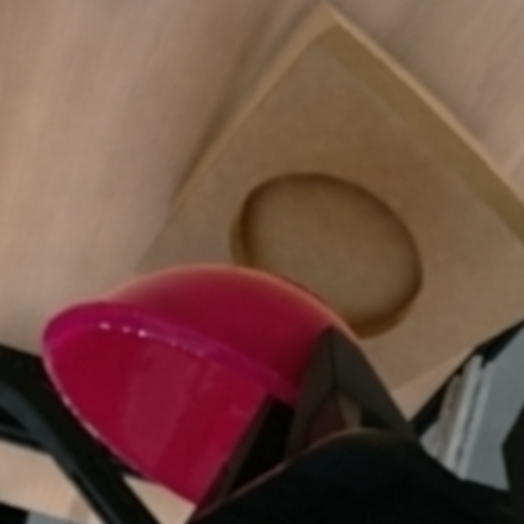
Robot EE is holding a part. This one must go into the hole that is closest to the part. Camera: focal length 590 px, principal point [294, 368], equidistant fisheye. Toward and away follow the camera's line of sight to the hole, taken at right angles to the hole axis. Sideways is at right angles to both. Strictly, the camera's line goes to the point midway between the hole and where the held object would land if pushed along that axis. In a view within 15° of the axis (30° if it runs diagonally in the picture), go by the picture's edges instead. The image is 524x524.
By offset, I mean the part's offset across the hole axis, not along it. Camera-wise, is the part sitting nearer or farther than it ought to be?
farther
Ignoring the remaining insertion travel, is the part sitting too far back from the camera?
Yes.
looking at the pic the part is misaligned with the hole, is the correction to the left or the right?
to the right
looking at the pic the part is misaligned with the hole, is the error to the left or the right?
to the left
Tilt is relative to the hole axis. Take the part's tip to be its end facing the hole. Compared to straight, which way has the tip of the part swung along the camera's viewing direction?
Toward the camera
